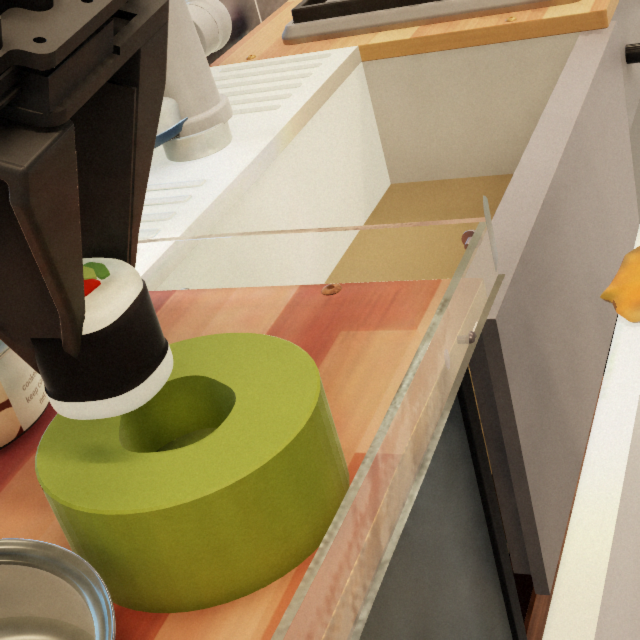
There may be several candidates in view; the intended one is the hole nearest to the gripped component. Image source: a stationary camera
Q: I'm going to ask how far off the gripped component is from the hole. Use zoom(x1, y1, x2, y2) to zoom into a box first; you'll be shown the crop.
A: zoom(0, 200, 330, 530)
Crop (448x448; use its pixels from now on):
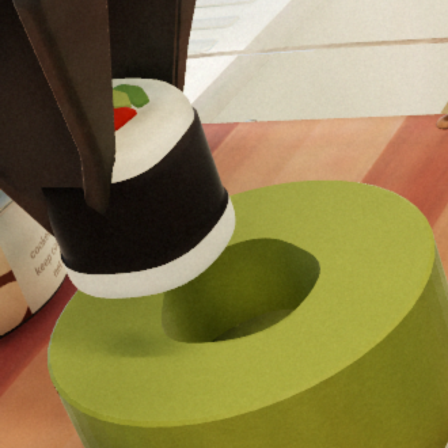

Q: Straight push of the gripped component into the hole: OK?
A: No. Swing the gripped component's upper end 5 degrees further from the camera, pivoting on its lower end. Move the gripped component 12.3 mm to the right and 6.6 mm further from the camera. Then slide it straight in.
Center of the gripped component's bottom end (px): (155,245)
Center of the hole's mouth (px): (239,287)
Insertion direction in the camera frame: [0.25, 0.84, 0.48]

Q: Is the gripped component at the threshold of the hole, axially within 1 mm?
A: No
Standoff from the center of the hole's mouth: 20.0 mm
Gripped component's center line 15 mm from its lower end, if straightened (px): (128,180)
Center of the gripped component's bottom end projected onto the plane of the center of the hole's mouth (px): (189,326)
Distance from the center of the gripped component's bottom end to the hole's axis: 14.0 mm
